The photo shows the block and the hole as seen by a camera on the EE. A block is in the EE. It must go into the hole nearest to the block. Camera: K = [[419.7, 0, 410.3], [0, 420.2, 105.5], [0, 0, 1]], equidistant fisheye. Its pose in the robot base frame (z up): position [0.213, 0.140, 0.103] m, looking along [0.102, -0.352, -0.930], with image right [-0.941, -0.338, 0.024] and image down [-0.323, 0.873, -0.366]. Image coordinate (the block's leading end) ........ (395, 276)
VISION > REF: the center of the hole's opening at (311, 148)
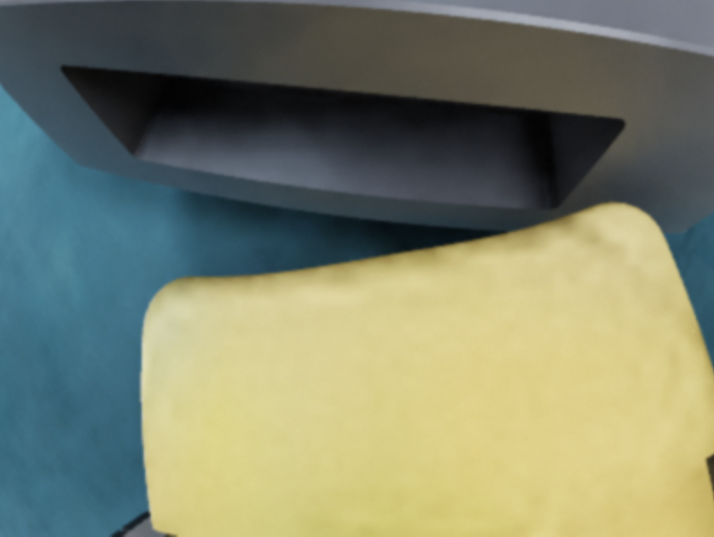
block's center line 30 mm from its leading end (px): (430, 473)
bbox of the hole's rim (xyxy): [56, 64, 631, 210]
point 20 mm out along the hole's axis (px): (279, 302)
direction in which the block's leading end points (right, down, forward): [-0.16, -0.75, 0.64]
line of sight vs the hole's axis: 62 degrees
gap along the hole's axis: 11.5 mm
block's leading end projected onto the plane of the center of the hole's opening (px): (402, 206)
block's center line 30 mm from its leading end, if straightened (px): (373, 471)
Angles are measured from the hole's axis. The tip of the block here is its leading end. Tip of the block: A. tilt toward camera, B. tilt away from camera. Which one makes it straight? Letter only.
A
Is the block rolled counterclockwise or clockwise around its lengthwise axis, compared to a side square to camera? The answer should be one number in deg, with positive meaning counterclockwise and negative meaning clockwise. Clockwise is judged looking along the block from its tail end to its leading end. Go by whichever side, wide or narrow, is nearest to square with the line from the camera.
+6
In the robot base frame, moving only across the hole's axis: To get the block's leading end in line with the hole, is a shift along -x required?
no
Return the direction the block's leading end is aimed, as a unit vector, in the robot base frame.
[0.46, -0.83, -0.32]
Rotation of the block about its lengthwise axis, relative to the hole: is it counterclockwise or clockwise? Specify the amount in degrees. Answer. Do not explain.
counterclockwise, 9 degrees
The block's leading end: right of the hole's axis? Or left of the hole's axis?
right
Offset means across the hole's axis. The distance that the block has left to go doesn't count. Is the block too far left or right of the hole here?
right
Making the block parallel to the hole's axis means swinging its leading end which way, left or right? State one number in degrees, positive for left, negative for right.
-13
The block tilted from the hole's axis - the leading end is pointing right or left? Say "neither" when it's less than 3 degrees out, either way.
left
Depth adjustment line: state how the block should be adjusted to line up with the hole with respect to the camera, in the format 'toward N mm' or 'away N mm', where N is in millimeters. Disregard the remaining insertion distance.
toward 14.4 mm
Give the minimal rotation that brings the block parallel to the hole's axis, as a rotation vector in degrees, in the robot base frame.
[-6, 2, -14]
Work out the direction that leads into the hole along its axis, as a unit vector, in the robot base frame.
[0.24, -0.94, -0.25]
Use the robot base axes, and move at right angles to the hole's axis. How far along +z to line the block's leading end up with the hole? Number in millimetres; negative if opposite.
+15.5
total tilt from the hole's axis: 15 degrees
